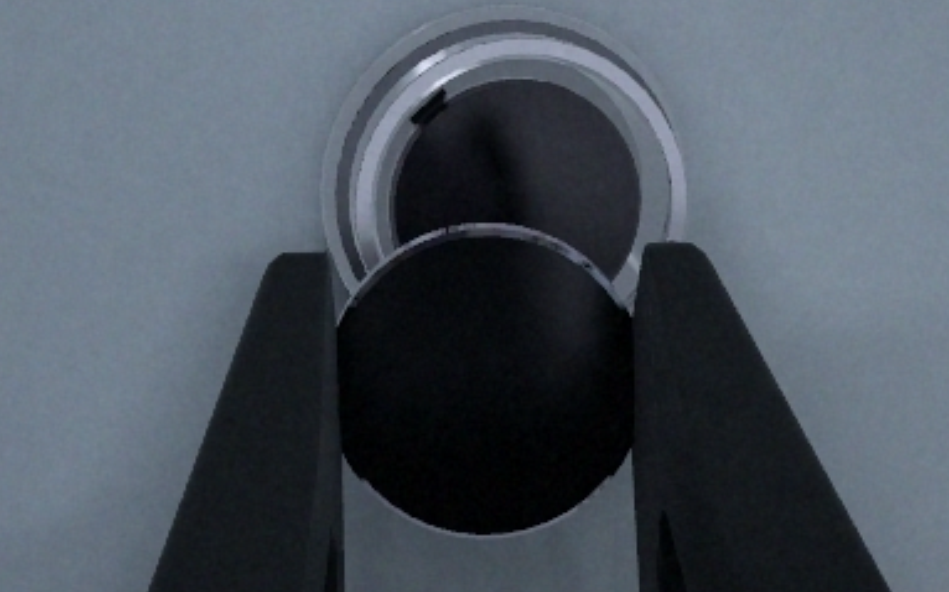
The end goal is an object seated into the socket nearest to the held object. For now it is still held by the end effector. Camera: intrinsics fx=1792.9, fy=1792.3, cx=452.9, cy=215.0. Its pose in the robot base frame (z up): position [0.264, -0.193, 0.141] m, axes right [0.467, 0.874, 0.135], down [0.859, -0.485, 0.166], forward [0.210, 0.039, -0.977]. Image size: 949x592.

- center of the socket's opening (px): (522, 206)
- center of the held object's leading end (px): (484, 374)
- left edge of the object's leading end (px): (327, 374)
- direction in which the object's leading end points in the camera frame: [-0.02, -0.18, 0.98]
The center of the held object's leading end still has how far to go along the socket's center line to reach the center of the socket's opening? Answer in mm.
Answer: Unclear when looking along the axis: roughly 11 to 25 mm. A look from the side would help.
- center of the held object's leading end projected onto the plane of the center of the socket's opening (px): (440, 300)
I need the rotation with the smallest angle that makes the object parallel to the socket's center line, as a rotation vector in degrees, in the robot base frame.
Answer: [-6, 3, 0]
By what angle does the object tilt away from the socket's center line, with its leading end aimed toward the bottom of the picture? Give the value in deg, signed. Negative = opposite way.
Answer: 0
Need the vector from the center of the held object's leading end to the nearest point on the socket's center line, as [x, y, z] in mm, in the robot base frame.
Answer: [-3.2, 8.9, 0.0]
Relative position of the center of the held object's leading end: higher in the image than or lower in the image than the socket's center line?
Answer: lower
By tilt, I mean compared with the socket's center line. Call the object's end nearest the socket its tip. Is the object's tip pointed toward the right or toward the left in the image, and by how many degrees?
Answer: Toward the right, 6°
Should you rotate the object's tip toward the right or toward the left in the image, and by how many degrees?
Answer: Toward the left, 6°
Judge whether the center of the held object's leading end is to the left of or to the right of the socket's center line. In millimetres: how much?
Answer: left, 6.3 mm
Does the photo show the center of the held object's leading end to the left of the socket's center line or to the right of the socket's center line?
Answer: left
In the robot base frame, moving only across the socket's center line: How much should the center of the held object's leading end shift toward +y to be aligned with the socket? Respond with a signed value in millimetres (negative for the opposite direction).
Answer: +8.9
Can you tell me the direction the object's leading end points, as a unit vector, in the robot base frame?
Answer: [0.04, 0.10, -0.99]
